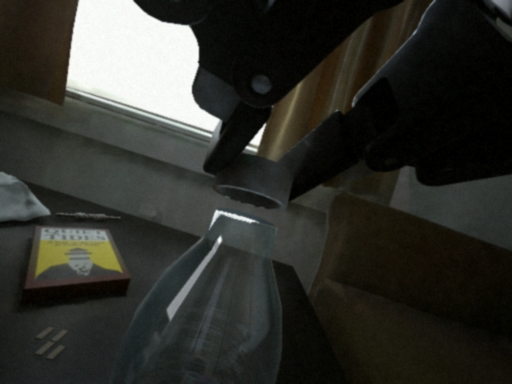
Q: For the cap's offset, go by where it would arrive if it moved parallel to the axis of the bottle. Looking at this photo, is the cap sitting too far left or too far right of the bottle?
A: It's sitting too far left.

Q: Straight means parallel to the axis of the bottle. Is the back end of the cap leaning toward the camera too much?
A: No

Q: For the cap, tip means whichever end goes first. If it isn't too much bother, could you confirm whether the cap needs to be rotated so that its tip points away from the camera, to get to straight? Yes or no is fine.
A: Yes

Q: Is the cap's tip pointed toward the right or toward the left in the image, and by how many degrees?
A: Toward the right, 2°

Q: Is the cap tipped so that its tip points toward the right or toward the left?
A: Its tip points toward the right.

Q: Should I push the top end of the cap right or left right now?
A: Right
